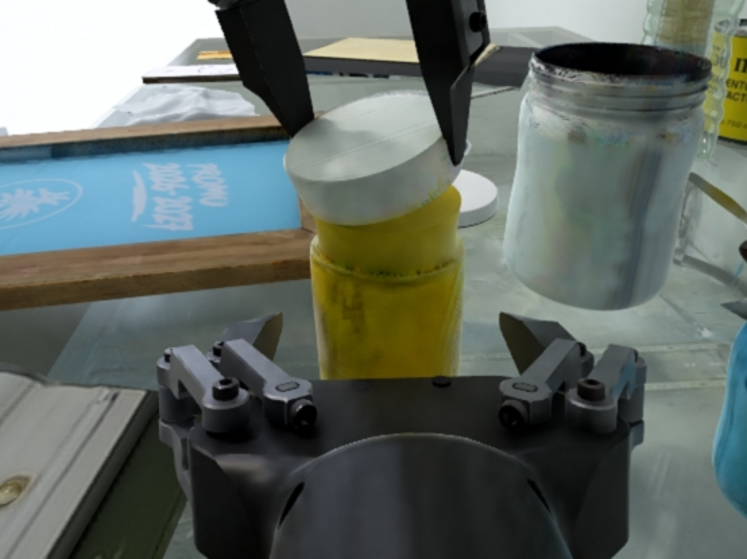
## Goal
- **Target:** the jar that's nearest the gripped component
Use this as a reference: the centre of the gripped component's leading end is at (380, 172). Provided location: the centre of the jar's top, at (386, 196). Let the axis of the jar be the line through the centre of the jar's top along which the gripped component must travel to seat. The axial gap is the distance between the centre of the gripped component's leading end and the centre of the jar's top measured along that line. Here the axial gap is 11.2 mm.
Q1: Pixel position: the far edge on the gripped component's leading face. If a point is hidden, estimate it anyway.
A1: (377, 134)
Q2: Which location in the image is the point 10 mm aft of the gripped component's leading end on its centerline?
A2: (372, 148)
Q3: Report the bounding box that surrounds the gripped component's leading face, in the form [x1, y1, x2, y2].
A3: [302, 129, 463, 225]
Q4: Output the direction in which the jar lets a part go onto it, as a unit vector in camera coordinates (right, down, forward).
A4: [0.02, 0.90, 0.44]
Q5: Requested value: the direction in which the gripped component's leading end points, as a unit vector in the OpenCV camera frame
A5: [0.29, 0.79, 0.54]
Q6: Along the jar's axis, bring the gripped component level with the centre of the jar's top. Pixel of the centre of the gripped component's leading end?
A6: (380, 201)
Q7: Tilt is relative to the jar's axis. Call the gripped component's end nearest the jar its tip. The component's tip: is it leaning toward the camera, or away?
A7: away
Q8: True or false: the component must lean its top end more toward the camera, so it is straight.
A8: False
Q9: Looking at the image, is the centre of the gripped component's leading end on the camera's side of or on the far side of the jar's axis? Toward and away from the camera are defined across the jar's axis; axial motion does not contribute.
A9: camera's side
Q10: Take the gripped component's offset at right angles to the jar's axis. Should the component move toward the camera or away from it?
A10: away
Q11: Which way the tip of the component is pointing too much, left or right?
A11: It points too much to the right.
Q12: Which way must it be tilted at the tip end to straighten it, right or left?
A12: left
